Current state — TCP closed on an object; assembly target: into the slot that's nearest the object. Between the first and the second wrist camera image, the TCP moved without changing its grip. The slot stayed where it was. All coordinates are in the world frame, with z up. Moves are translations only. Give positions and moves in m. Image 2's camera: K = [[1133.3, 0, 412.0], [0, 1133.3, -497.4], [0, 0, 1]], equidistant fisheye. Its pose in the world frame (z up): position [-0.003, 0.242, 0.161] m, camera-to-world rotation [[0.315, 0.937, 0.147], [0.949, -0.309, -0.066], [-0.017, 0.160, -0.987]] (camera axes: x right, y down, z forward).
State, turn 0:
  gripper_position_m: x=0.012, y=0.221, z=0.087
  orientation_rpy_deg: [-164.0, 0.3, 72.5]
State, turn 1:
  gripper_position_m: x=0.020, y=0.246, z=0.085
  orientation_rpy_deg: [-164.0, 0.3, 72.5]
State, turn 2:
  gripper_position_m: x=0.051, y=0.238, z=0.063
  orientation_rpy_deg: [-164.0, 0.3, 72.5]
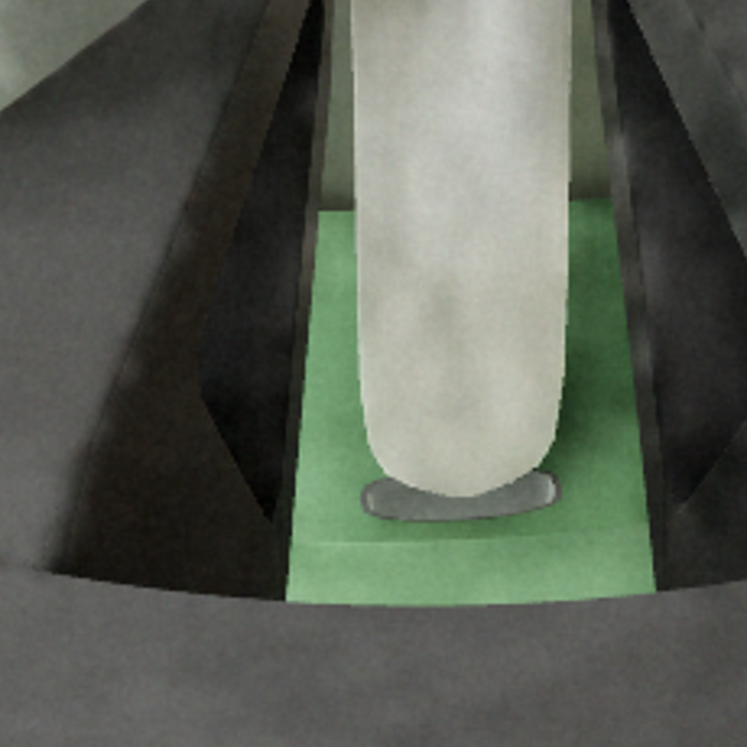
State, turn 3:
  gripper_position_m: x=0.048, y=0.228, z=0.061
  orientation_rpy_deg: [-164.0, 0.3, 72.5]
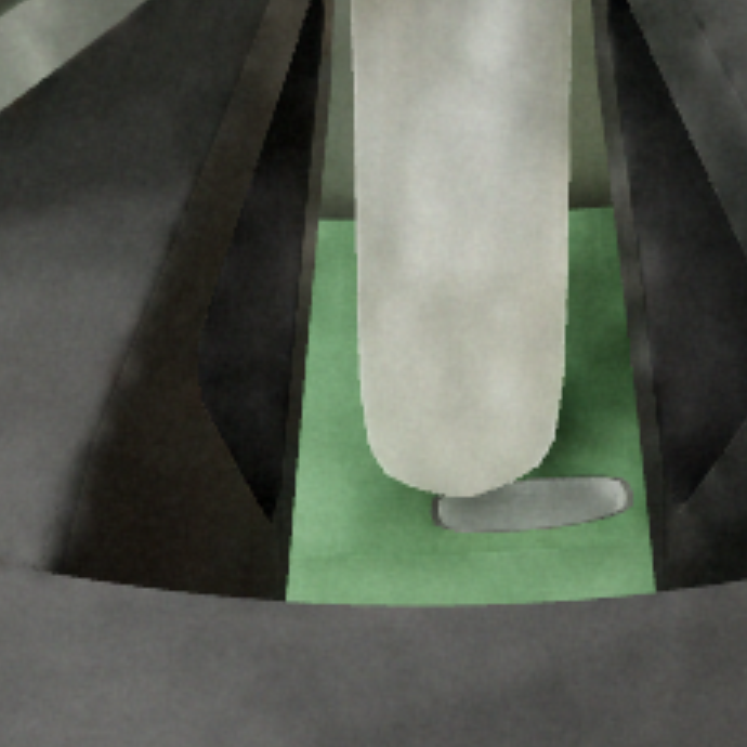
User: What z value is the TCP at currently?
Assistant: 0.061 m
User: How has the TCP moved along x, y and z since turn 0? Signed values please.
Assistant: x=0.036, y=0.007, z=-0.026
